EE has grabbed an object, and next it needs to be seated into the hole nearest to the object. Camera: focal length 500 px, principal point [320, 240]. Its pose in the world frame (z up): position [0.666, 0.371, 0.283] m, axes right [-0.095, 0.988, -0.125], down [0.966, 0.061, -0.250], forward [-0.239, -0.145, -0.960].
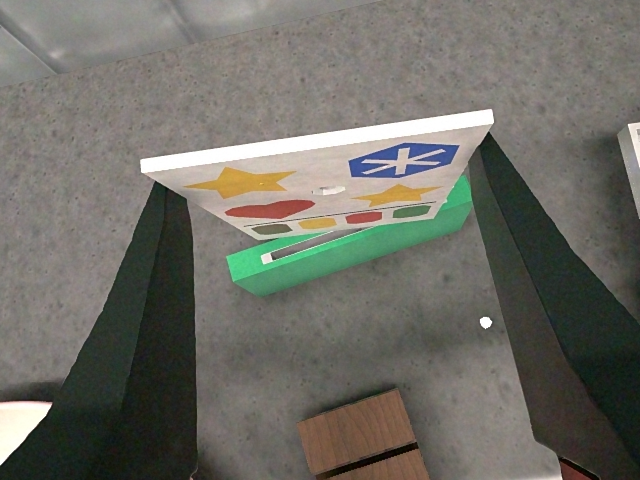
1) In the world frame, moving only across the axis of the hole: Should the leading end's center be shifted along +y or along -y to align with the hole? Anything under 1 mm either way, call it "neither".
+y
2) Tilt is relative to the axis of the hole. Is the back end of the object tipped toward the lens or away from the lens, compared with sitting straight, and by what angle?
Toward the lens, 7°
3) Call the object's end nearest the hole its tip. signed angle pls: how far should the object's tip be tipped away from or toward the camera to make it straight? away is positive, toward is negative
-7°
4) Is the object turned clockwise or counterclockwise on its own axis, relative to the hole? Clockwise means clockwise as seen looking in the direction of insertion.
clockwise
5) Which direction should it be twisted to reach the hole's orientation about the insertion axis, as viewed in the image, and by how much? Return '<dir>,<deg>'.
counterclockwise,12
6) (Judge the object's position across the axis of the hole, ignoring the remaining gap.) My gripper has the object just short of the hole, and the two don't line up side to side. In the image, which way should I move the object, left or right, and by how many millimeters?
Right, 3 mm
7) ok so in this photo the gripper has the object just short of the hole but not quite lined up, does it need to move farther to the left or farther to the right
farther to the right
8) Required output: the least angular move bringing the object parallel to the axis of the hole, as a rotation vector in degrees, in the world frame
[1, -7, 0]
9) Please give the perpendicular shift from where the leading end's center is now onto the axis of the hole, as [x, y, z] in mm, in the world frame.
[-1.0, 3.2, 0.0]
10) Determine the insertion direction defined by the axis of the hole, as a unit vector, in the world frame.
[0.00, 0.00, -1.00]
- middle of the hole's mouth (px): [353, 228]
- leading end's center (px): [344, 226]
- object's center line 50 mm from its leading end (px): [333, 199]
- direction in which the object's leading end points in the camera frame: [0.11, 0.14, 0.98]
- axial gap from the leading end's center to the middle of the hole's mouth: 7 mm
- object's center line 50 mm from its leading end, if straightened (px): [331, 181]
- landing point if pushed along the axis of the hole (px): [345, 230]
